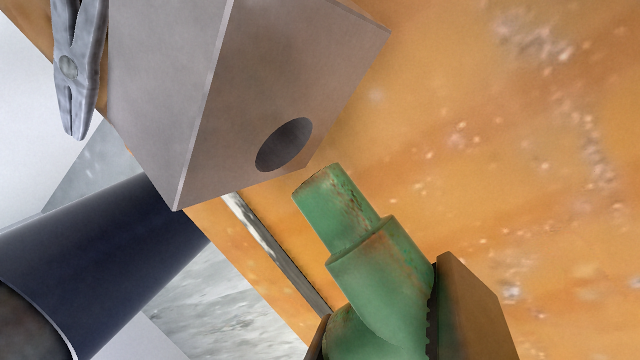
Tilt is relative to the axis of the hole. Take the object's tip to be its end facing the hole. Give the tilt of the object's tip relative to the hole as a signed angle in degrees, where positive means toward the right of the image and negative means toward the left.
+6°
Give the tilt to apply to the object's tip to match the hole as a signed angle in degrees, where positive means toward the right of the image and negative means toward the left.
-6°
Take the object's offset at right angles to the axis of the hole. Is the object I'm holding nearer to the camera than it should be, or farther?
It's farther than it should be.
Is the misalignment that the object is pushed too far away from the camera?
Yes
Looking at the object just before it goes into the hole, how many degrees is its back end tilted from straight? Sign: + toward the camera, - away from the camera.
-6°
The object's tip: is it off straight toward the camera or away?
Toward, by 6°.
